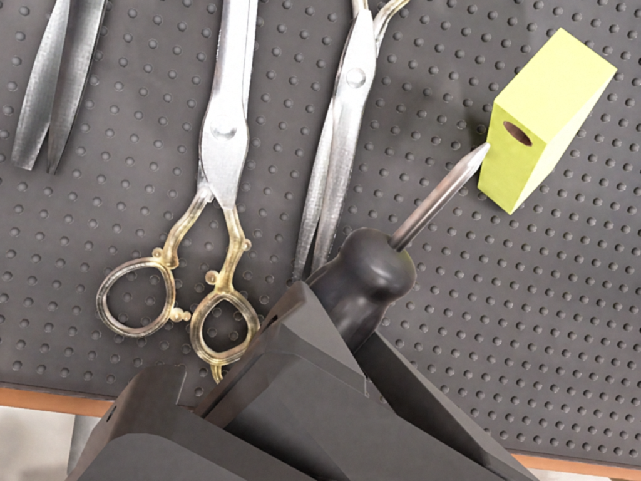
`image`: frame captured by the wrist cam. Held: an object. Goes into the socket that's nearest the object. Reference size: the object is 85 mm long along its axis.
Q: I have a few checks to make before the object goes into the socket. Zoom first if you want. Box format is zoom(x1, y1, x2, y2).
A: zoom(410, 70, 580, 240)
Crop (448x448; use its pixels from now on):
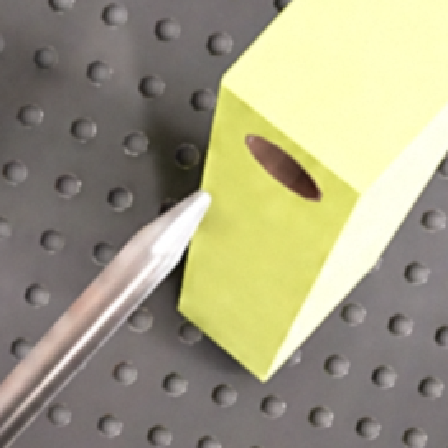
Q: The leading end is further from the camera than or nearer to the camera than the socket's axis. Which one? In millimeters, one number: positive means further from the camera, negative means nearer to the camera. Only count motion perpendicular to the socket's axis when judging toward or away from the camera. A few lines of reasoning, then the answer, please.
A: Leading end at [207, 192], socket at [283, 168]
Gap along the axis ≈ 5.4 mm
Pushed straight in, it lands at [246, 150]
Its miss has a component of 11.1 px further from the camera
Scale that way ≈ 3.05 px/mm
Offset = 11.1 / 3.05 = 3.6 mm
Answer: 3.6
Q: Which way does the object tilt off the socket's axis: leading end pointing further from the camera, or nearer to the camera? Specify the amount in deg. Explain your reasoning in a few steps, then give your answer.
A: If it were straight, the object would be seen about 76° from end-on
It's seen about 96° from end-on
Its rear end leans 96 - 76 = 20° further from the camera, so its leading end points nearer to the camera
Answer: nearer, 20°
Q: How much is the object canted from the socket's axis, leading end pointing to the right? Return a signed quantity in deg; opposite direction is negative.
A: 0
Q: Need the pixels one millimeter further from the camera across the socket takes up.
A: 3.1
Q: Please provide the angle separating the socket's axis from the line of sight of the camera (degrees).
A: 74°
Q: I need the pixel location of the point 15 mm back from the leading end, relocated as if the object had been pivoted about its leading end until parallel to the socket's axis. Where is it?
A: [100, 308]
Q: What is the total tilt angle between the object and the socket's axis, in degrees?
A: 20°
